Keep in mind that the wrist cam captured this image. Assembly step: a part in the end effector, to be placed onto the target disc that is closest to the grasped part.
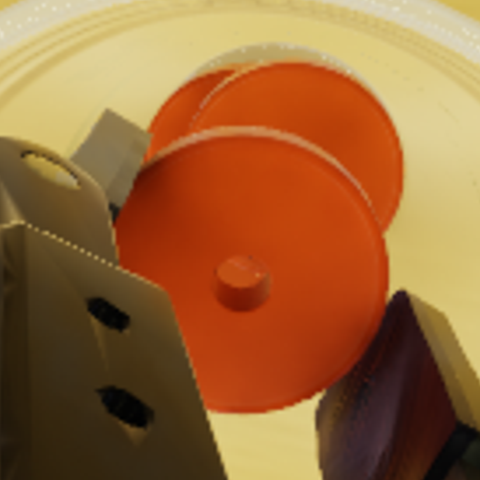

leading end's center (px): (241, 261)
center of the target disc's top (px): (290, 178)
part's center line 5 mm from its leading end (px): (241, 273)
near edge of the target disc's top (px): (308, 66)
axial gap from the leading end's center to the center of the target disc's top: 35 mm
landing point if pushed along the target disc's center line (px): (255, 190)
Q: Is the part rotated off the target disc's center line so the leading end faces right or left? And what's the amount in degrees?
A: left, 4 deg
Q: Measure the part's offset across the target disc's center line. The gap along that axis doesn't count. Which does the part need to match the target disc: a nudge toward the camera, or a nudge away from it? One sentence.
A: It needs a nudge toward the camera.
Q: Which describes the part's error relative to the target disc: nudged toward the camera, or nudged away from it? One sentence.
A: It's nudged away from the camera.
